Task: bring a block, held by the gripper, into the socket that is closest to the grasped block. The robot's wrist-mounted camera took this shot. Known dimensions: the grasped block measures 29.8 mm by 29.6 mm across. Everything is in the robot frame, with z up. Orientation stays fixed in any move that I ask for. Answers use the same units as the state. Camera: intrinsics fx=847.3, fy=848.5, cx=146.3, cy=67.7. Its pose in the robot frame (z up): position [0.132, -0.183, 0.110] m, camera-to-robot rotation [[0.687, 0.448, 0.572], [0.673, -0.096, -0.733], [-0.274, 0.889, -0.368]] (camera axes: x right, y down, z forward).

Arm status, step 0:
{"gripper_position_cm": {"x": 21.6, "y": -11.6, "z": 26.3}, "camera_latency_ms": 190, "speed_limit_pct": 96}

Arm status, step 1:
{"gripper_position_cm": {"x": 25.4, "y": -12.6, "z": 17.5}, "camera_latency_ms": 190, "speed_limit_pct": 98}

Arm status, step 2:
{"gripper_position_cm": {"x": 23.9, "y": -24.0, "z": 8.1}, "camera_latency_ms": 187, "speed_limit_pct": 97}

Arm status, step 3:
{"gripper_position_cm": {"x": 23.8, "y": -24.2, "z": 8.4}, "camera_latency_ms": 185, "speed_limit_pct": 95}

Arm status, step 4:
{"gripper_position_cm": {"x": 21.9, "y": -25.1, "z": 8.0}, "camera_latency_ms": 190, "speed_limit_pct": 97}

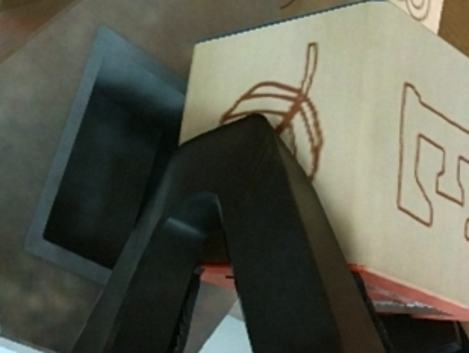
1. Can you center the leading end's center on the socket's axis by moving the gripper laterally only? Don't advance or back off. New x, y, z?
{"x": 21.9, "y": -25.1, "z": 8.0}
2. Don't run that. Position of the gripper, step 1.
{"x": 25.4, "y": -12.6, "z": 17.5}
